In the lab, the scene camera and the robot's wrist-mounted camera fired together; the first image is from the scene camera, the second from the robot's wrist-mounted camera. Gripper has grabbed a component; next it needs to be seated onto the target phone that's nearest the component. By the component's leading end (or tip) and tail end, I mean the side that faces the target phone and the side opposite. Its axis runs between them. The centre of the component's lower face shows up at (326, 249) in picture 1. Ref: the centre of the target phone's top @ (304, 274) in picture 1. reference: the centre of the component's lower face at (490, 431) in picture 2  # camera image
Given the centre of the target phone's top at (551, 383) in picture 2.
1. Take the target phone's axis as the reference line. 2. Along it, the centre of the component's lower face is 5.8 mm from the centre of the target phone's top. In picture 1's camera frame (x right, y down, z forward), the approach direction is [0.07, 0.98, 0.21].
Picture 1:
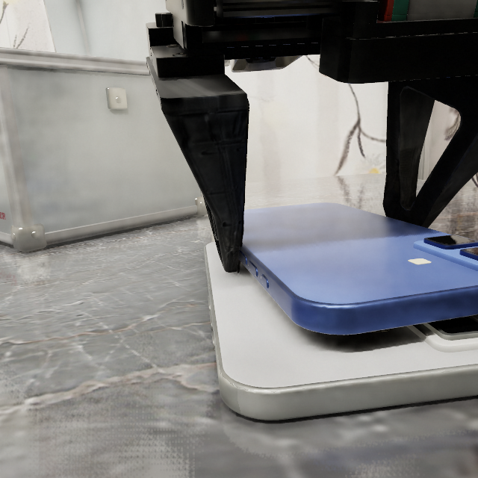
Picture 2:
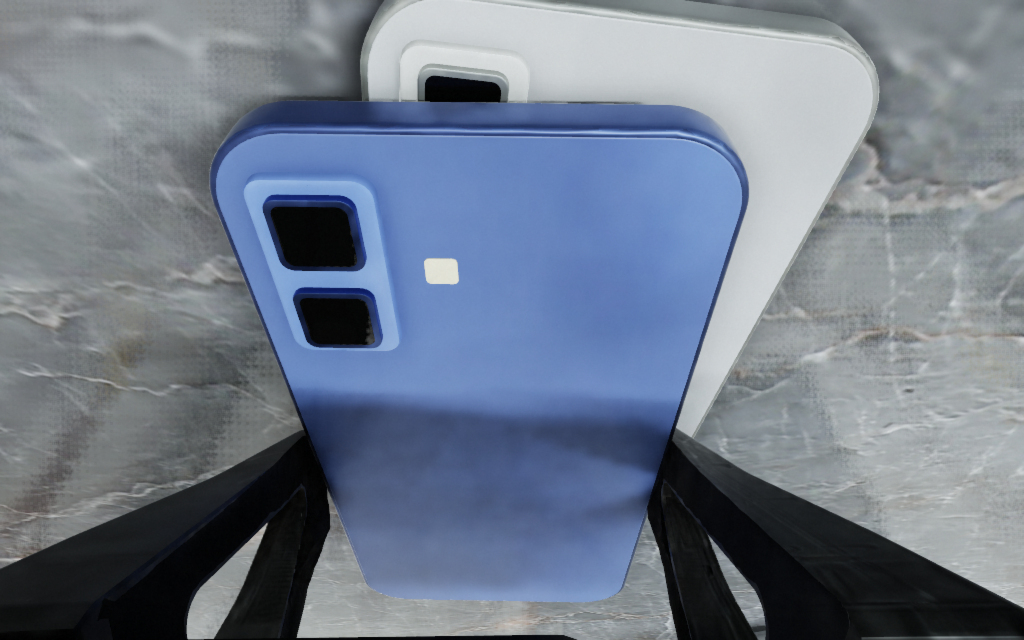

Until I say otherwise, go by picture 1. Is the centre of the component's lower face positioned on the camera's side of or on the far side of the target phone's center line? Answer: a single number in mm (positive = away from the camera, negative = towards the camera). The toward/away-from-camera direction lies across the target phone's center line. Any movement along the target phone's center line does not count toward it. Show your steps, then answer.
Picture 1: leading end at (326, 249), target phone at (304, 274)
Picture 2: leading end at (490, 431), target phone at (551, 383)
Let g be the gap along the axis, d the offset away from picture 1's camera, and s the offset to the right in picture 1
s ≈ 8.4 mm
In picture 1 it looks 9.4 mm out along the axis: 0.96 g + 0.29 d - 0.01 s = 9.4
In picture 2 it looks -13.3 mm across the axis (right is positive): -0.43 d - 0.9 s = -13.3
Solving: g = 5.8 mm, d = 13.3 mm
Final answer: 13.3
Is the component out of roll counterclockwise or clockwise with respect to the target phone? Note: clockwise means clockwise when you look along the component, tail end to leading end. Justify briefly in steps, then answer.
Across its leading end, its midline runs from (237, 260) to (408, 239)
Matched to the target phone, that would run from (235, 257) to (413, 241)
So it's rolled about 6° counterclockwise
Final answer: counterclockwise
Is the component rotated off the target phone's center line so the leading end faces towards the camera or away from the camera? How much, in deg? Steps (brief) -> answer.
If it were straight, the component would be seen about 76° from end-on
It's seen about 76° from end-on
Its tail end leans 76 - 76 = 0°
Final answer: 0 degrees
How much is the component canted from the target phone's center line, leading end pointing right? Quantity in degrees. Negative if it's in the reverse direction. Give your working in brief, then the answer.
Leading end at (326, 249)
10 mm back along its center line: (326, 224)
If it were straight, that would be at (325, 224)
The difference has a component of 0.1 px right
At about 2.64 px/mm, that's 0.1 / 2.64 = 0.0 mm
Its tail end leans asin(0.0 / 10) = 0° that way
Final answer: 0
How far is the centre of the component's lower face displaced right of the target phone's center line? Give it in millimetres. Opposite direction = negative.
8.4
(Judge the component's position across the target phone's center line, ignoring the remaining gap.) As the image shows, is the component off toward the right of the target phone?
Yes
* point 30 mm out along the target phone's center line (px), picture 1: (301, 192)
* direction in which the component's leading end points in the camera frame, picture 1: [0.06, 0.97, 0.22]
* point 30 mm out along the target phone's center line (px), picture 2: (557, 519)
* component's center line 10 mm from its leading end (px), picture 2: (488, 473)
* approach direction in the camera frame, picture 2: [0.01, -0.71, 0.70]
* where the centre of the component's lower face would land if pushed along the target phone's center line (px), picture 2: (491, 409)
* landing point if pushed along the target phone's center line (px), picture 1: (326, 263)
